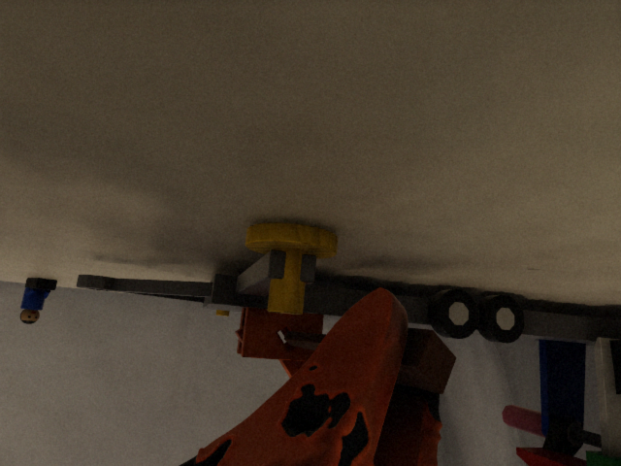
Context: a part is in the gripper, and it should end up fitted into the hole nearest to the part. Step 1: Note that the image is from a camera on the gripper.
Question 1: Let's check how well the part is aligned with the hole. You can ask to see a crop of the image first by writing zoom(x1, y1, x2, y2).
zoom(250, 280, 350, 380)
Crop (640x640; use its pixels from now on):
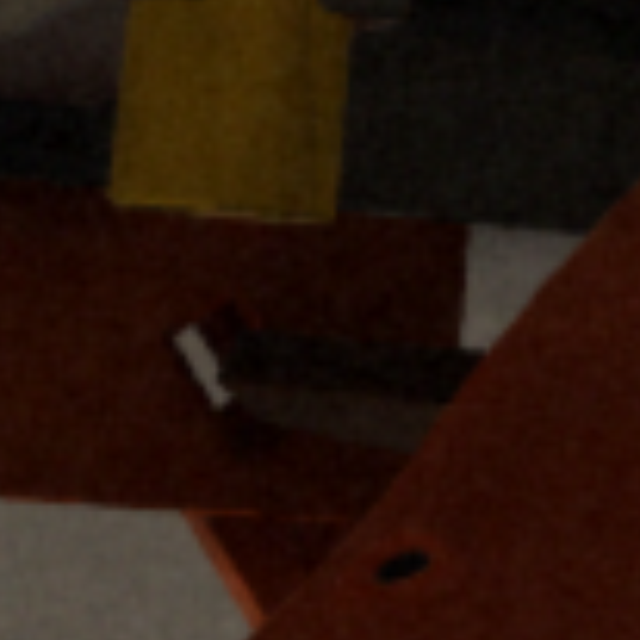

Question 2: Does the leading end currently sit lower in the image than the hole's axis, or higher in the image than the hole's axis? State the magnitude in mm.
Higher, 0.2 mm
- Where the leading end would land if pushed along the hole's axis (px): (243, 373)

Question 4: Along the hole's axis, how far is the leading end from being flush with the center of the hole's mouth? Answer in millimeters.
Can't tell exactly from nearly end-on: about 0 to 18 mm. A side view would help.
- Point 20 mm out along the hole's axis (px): (314, 386)
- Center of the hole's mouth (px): (239, 376)
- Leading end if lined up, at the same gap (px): (247, 377)
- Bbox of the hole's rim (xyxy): [173, 296, 306, 456]

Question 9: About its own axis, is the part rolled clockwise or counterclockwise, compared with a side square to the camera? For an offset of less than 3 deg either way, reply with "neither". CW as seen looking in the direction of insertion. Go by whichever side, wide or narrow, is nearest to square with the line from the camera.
Clockwise
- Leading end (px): (250, 374)

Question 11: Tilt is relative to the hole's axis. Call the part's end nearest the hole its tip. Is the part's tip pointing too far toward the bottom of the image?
No

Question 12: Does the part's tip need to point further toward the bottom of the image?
Yes
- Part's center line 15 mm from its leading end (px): (394, 397)
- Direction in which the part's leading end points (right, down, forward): [-0.61, 0.10, 0.78]
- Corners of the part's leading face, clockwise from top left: (242, 325), (291, 370), (259, 423), (209, 378)

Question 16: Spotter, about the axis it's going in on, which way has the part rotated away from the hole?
Counterclockwise
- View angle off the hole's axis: 13 deg
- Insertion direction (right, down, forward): [-0.27, 0.21, 0.94]

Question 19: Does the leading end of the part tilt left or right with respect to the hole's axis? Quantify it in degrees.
Left, 22 deg

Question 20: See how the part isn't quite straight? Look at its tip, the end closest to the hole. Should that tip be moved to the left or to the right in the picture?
Right
